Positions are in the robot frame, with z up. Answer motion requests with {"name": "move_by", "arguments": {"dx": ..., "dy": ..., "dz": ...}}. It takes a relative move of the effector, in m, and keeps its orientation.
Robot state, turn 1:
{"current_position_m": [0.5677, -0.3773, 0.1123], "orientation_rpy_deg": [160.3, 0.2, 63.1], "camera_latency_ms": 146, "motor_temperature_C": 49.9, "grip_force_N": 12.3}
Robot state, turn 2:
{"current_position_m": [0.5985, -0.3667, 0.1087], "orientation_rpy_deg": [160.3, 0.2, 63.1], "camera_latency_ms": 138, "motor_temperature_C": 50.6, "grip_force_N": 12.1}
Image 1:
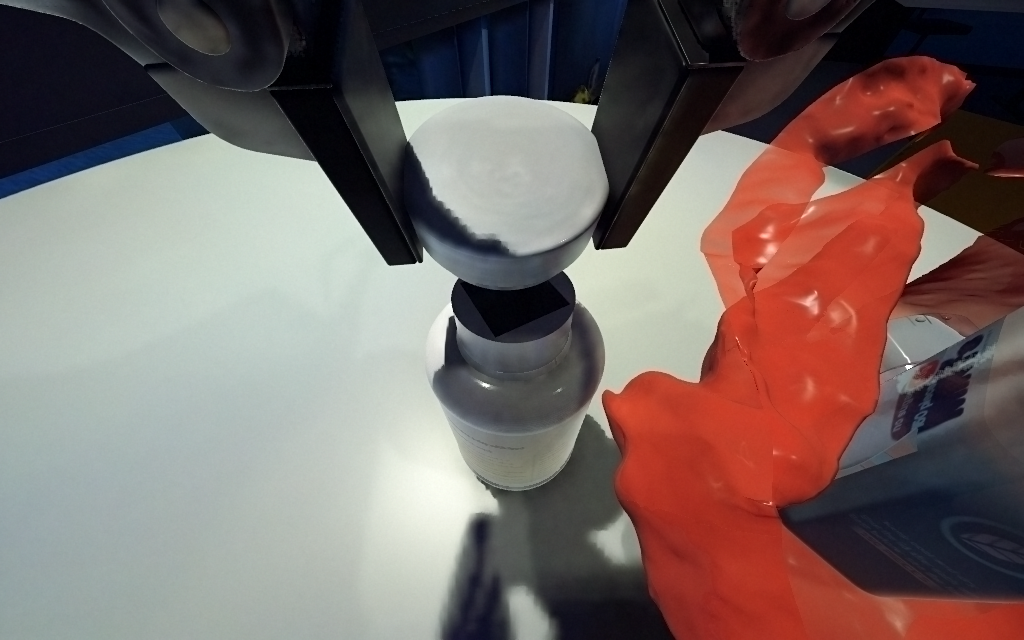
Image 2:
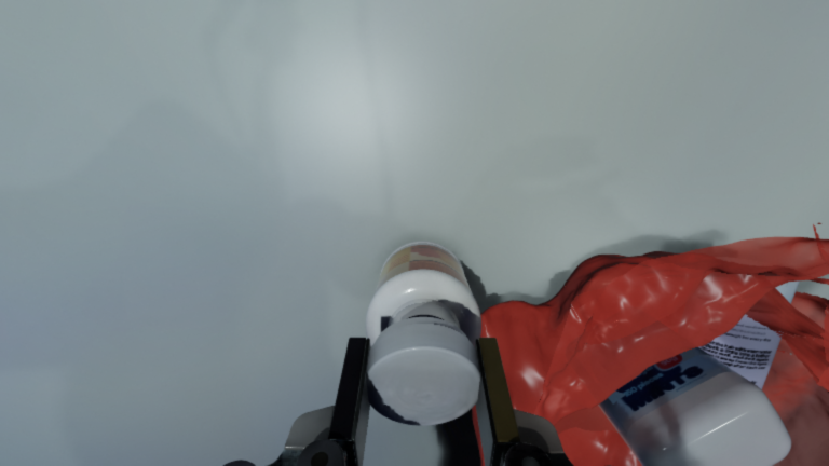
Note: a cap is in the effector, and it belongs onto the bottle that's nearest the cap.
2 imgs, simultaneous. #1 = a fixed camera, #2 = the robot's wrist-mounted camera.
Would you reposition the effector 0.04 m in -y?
{"name": "move_by", "arguments": {"dx": 0.0000, "dy": -0.0400, "dz": 0.0000}}
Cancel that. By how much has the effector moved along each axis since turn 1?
[0.0308, 0.0106, -0.0036]
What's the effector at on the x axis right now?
0.5985 m
